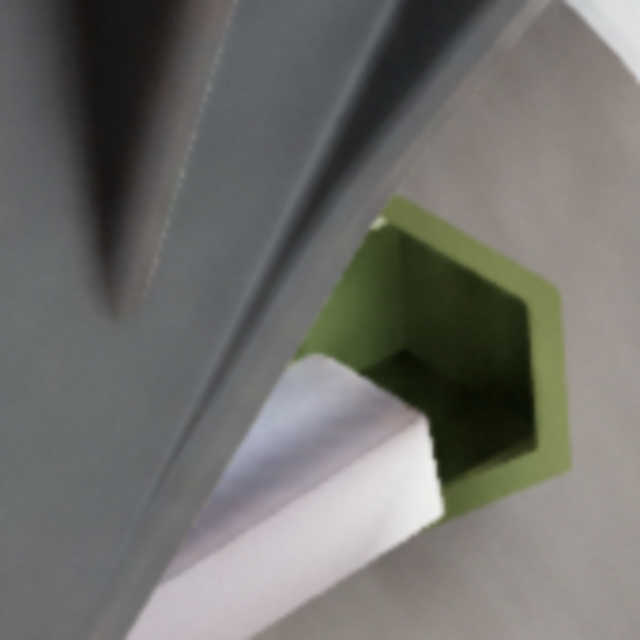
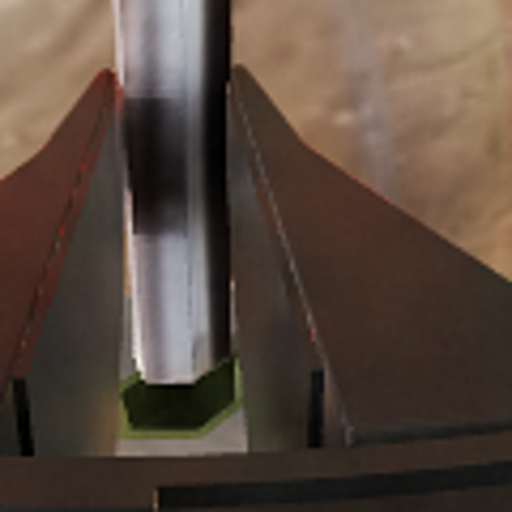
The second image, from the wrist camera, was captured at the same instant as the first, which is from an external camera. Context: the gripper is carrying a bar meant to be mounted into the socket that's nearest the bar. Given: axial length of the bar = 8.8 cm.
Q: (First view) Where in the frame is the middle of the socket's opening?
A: (395, 363)
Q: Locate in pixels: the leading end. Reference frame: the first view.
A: (348, 442)
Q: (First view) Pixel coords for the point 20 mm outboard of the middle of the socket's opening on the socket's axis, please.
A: (88, 518)
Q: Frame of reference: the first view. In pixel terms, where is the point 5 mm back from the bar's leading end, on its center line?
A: (276, 484)
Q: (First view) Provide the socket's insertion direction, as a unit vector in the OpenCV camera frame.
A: [0.60, -0.39, 0.70]
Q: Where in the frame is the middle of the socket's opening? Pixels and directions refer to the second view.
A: (183, 392)
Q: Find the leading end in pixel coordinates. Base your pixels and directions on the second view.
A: (183, 362)
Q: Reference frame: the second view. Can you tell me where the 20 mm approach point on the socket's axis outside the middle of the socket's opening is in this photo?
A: (180, 291)
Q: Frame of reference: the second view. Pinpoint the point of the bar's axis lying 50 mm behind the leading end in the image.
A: (170, 56)
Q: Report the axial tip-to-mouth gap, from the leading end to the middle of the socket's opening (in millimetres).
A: 3 mm
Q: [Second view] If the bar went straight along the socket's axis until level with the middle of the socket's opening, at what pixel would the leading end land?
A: (183, 375)
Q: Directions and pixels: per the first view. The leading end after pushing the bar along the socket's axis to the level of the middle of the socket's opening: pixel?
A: (387, 421)
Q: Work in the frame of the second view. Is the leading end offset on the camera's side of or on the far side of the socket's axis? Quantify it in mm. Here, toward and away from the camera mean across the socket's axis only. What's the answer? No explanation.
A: Far side, 3 mm
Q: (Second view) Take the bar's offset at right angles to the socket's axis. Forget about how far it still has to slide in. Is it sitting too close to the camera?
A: No
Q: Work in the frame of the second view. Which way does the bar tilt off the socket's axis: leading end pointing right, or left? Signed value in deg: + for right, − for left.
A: 0.3
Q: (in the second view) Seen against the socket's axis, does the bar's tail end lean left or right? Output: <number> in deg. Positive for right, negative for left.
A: -0.3
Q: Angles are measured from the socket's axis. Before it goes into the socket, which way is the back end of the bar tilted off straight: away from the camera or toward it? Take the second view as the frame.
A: The back end is tilted 3.1° away from the camera.
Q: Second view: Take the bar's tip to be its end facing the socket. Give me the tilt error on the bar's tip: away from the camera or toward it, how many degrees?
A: Toward the camera, 3.1°
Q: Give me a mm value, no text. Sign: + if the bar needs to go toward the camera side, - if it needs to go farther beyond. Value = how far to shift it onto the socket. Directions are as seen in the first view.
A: 2
